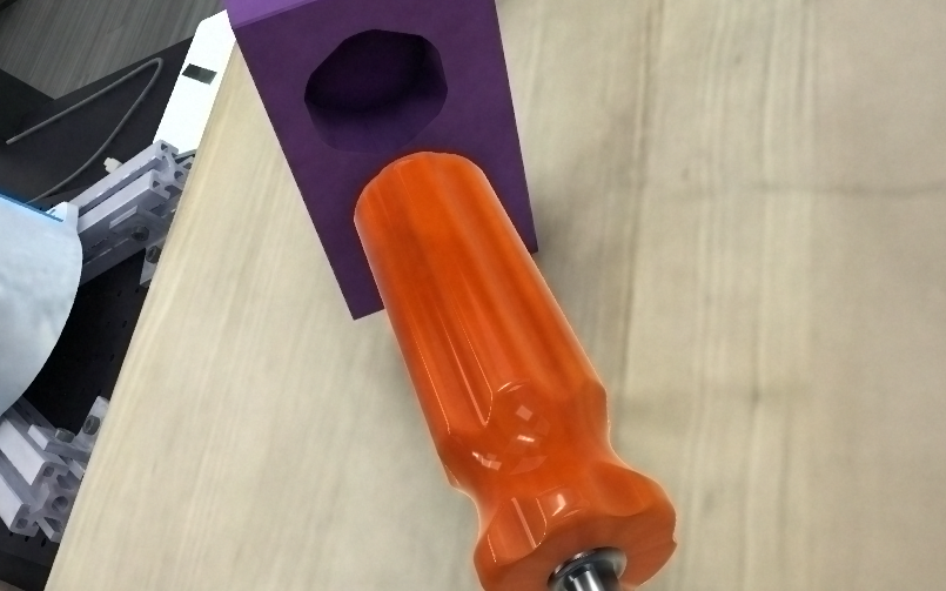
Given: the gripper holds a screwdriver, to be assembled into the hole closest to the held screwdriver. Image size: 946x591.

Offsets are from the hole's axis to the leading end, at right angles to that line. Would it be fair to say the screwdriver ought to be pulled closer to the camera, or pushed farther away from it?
pulled
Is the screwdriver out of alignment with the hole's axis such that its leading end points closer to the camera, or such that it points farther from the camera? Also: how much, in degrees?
Farther, 1 deg
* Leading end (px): (417, 198)
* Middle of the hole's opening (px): (377, 94)
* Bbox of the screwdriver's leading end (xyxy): [357, 147, 475, 245]
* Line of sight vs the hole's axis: 36 deg
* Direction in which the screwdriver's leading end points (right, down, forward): [-0.27, -0.62, 0.74]
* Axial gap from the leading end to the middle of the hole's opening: 24.4 mm
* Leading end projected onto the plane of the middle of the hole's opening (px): (387, 133)
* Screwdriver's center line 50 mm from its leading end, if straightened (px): (500, 381)
